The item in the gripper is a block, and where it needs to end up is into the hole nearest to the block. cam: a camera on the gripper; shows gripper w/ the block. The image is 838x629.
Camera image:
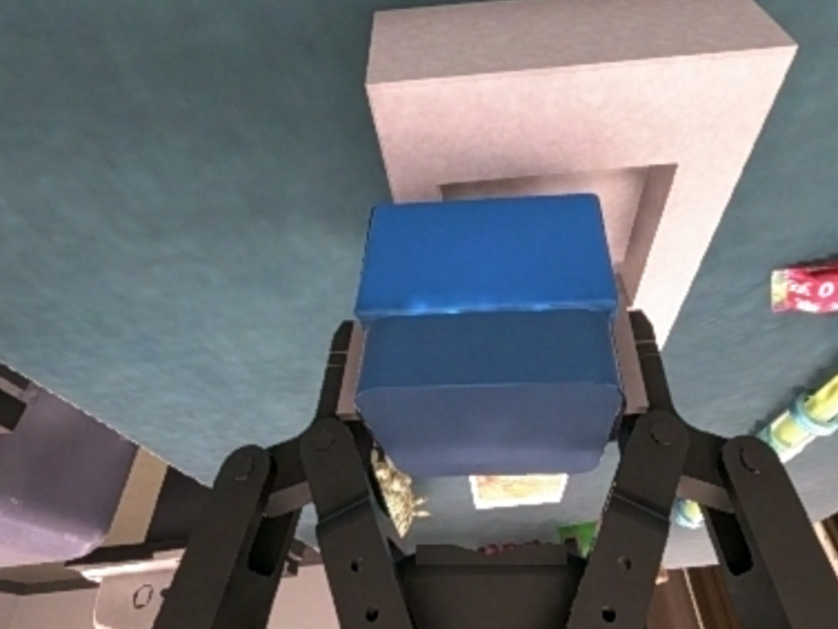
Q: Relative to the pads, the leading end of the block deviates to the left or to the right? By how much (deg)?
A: 0°
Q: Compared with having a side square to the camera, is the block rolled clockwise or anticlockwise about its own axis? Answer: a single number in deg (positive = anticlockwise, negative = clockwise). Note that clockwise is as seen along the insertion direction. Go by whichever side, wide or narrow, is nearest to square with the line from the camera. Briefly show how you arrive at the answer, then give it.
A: Across its leading end, its midline runs from [395, 275] to [586, 266]
Square to the camera, that would run from [394, 272] to [586, 270]
So it's rolled about 3° anticlockwise
So: 3
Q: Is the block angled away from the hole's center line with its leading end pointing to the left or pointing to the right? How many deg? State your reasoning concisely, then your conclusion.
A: Leading end at [489, 271]
50 mm back along its center line: [491, 414]
If it were straight, that would be at [506, 413]
The difference has a component of 15.2 px to the left
At about 3.74 px/mm, that's 15.2 / 3.74 = 4.1 mm
Its rear end leans asin(4.1 / 50) = 5° that way, so its leading end points to the right
So: 5° right
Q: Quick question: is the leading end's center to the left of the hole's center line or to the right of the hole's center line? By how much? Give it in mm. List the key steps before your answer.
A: Leading end at [489, 271], hole at [549, 256]
Gap along the axis ≈ 4.7 mm
Pushed straight in, it lands at [488, 260]
Its miss has a component of 61.2 px to the left
Scale that way ≈ 3.01 px/mm
Offset = 61.2 / 3.01 = 20.3 mm
So: 20.3 mm left
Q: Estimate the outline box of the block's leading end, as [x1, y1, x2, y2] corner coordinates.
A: [372, 192, 598, 327]
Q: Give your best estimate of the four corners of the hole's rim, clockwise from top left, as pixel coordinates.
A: [436, 184], [679, 162], [632, 307], [456, 323]
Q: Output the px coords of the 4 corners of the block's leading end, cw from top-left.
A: [372, 204], [598, 192], [578, 321], [412, 327]
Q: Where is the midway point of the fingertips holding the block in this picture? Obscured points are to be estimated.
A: [490, 316]
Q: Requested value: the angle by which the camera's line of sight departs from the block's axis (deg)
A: 50
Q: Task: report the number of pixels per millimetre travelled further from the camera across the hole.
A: 2.0
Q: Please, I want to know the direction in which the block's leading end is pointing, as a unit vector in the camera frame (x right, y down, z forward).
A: [0.01, -0.80, 0.61]
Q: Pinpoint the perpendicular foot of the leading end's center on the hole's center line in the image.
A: [552, 266]
